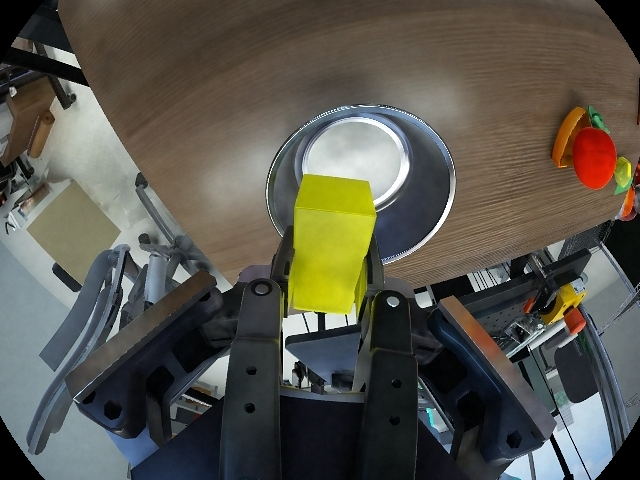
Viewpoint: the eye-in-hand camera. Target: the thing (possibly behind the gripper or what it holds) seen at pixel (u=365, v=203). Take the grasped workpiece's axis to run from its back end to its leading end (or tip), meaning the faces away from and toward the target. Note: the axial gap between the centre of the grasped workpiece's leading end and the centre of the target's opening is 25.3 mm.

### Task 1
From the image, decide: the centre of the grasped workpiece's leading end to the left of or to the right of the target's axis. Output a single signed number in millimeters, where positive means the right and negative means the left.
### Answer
-22
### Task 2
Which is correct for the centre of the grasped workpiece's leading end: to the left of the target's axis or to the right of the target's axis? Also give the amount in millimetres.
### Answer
22 mm left
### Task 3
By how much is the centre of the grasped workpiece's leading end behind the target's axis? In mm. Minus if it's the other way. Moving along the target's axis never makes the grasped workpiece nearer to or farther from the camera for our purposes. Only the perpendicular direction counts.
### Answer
-6
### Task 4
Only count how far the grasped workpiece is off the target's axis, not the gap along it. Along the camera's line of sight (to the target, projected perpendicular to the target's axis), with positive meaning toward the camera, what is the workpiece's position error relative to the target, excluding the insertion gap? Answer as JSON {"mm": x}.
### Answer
{"mm": 6}
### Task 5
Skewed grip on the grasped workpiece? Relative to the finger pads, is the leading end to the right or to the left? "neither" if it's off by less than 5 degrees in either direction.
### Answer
neither
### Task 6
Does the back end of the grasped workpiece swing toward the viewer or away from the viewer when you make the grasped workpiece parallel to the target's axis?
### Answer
Away
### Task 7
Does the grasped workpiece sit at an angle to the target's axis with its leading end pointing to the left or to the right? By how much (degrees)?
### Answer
4 degrees right
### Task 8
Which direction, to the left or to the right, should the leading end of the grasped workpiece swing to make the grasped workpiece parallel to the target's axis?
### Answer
Left
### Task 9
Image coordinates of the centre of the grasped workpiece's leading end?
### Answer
[330, 230]
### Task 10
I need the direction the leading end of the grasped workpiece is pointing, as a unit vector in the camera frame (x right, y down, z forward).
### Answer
[0.07, -0.61, 0.79]
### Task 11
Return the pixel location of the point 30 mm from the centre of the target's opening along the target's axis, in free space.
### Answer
[374, 238]
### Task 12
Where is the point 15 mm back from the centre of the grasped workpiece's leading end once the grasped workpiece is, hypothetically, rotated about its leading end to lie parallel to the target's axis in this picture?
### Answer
[331, 251]
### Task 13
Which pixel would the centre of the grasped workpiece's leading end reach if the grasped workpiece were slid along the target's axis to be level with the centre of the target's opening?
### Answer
[327, 201]
